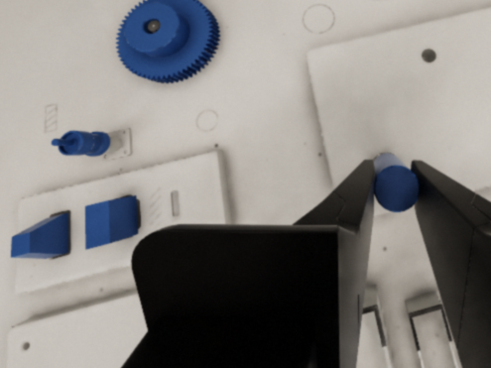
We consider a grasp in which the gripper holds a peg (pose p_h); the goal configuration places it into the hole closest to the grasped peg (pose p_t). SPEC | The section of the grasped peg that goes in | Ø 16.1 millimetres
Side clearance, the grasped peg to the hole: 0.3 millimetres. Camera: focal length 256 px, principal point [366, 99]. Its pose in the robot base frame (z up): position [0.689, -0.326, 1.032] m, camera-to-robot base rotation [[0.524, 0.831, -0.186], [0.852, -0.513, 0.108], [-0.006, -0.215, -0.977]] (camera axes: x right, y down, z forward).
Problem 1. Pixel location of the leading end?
[387, 167]
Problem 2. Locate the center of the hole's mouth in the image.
[386, 167]
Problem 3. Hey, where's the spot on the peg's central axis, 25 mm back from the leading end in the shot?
[391, 175]
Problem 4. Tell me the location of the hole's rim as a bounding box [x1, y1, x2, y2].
[371, 152, 400, 182]
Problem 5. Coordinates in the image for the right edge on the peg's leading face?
[402, 167]
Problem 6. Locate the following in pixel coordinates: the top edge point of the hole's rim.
[386, 152]
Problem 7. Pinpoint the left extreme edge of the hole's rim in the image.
[371, 167]
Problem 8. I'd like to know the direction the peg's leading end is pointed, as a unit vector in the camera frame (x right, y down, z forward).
[0.02, 0.12, 0.99]
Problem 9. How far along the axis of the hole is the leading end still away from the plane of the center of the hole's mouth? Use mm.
Can't tell exactly when looking along the axis: probably 0 to 10 mm. A side view would settle it.
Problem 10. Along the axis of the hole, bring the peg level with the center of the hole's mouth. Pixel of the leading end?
[386, 167]
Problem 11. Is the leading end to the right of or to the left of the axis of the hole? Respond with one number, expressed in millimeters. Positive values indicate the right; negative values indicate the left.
0
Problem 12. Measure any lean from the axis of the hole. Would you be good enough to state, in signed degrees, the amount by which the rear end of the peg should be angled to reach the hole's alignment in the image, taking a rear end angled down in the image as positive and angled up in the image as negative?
-5°
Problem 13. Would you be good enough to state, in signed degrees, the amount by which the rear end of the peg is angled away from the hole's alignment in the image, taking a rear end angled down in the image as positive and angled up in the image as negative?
+5°
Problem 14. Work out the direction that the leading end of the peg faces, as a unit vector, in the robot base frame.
[-0.07, 0.06, -1.00]
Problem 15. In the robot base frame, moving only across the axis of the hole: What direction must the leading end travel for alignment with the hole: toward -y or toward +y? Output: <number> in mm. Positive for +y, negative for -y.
0
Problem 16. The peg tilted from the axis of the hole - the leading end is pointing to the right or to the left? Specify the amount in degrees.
right, 1°
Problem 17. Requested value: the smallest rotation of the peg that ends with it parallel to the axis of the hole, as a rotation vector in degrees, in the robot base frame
[-3, -4, 0]
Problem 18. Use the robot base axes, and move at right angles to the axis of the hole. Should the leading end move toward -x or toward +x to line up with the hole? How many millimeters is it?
0 mm
